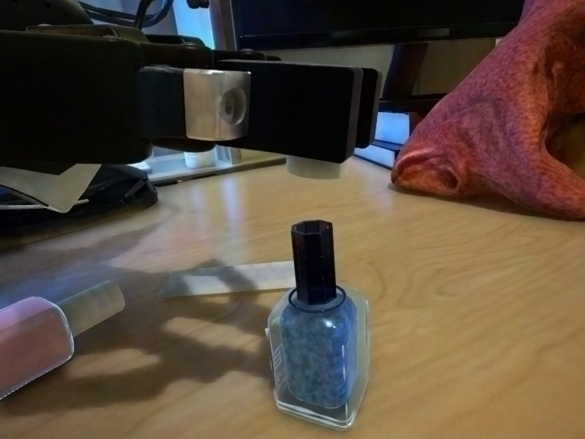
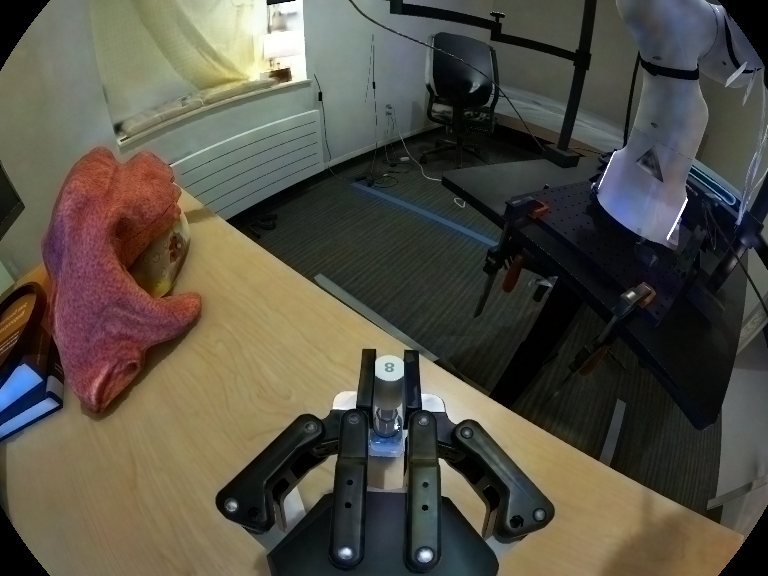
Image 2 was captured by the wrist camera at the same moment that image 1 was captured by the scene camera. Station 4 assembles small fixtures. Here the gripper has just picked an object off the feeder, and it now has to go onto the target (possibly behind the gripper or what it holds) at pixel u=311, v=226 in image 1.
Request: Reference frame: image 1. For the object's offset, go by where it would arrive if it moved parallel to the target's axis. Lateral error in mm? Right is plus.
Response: 2.6 mm

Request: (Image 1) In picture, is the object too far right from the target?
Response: Yes

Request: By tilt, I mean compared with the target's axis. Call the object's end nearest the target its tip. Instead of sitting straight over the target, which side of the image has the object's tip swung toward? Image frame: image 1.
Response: Left

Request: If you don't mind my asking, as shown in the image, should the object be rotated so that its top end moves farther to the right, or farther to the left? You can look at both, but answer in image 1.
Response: Its top end should move 9° farther to the left.

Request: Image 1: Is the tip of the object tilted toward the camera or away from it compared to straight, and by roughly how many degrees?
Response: Away from the camera, 4°

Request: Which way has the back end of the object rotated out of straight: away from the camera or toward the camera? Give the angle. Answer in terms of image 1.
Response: Toward the camera, 4°
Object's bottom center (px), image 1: (316, 171)
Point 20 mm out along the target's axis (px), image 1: (306, 162)
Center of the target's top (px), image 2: (387, 412)
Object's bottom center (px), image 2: (387, 397)
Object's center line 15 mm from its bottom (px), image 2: (388, 382)
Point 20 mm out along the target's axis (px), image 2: (387, 400)
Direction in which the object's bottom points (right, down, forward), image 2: [-0.03, 0.81, 0.59]
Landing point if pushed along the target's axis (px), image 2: (386, 408)
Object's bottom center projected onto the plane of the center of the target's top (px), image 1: (320, 227)

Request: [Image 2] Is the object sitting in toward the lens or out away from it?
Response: out

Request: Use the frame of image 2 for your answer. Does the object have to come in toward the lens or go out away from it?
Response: in

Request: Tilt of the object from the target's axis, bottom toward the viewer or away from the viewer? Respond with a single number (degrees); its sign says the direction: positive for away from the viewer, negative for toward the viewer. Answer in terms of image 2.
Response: -10

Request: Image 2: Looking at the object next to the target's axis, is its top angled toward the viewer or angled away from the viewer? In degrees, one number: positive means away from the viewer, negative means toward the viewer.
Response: 10
